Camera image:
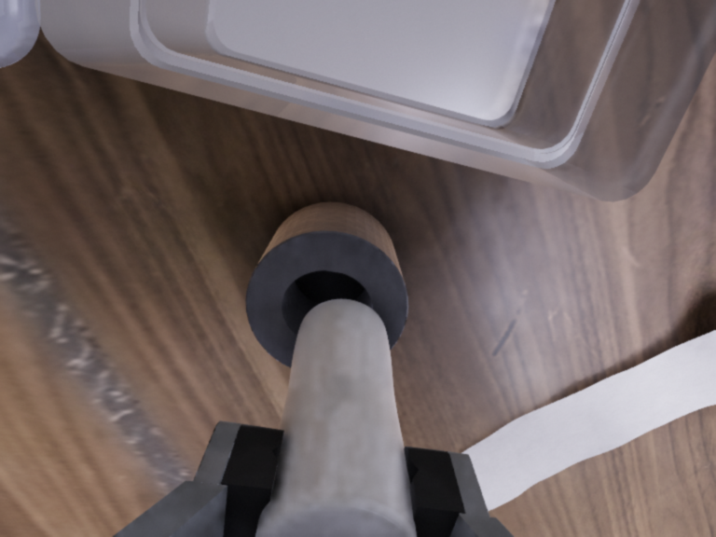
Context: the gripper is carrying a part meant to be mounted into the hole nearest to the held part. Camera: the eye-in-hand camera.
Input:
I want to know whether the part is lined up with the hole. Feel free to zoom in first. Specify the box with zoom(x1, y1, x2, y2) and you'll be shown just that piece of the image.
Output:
zoom(140, 177, 500, 537)
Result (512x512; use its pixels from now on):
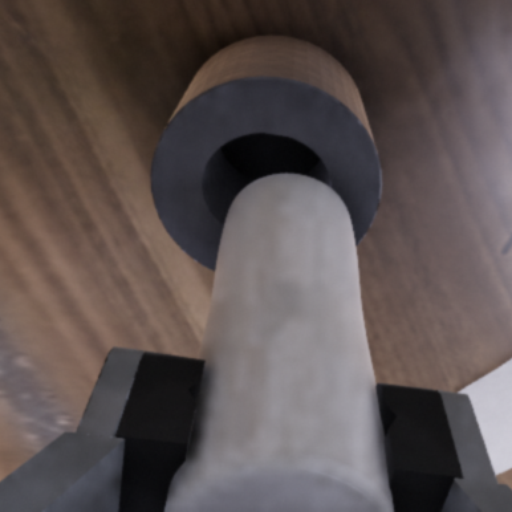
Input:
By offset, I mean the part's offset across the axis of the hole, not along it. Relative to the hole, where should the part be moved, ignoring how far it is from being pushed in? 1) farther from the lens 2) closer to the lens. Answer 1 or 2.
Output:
2
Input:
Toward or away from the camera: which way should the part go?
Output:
Toward the camera
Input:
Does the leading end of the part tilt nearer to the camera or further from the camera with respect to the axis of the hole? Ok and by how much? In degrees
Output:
nearer, 1°
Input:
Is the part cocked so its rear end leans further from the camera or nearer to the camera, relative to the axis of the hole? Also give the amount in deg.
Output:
further, 1°
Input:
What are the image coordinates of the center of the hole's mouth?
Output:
(266, 188)
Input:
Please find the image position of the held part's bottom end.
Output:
(289, 221)
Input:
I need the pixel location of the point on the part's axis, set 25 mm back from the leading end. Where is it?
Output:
(287, 283)
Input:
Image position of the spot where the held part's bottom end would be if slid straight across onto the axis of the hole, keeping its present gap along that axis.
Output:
(266, 191)
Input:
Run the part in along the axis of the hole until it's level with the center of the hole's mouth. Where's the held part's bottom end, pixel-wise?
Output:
(289, 218)
